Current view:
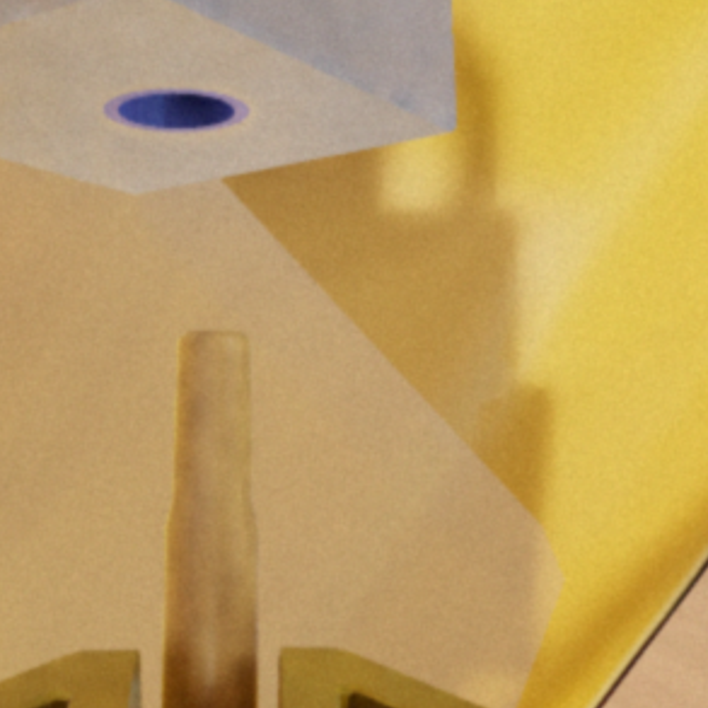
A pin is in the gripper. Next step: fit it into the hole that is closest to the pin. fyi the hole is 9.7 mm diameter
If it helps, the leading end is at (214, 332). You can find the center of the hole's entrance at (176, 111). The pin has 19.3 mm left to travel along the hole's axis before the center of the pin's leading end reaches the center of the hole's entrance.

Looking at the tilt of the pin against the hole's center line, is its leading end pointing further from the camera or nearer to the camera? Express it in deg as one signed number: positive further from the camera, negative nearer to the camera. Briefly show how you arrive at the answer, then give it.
If it were straight, the pin would be seen about 82° from end-on
It's seen about 87° from end-on
Its rear end leans 87 - 82 = 5° further from the camera, so its leading end points nearer to the camera
Answer: -5

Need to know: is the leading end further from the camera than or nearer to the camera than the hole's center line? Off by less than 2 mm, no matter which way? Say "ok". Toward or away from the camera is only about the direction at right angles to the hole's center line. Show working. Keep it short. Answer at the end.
Leading end at (214, 332), hole at (176, 111)
Gap along the axis ≈ 19.3 mm
Pushed straight in, it lands at (213, 87)
Its miss has a component of 24.6 px nearer to the camera
Scale that way ≈ 3.81 px/mm
Offset = 24.6 / 3.81 = 6.5 mm
Answer: nearer

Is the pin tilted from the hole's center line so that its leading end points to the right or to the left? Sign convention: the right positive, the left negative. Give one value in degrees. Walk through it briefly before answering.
Leading end at (214, 332)
20 mm back along its center line: (211, 603)
If it were straight, that would be at (215, 606)
The difference has a component of 4.0 px to the left
At about 13.73 px/mm, that's 4.0 / 13.73 = 0.3 mm
Its rear end leans asin(0.3 / 20) = 1° that way, so its leading end points to the right
Answer: 1

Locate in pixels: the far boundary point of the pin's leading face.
(214, 333)

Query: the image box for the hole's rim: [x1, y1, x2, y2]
[117, 93, 235, 128]

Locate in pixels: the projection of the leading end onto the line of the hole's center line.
(176, 343)
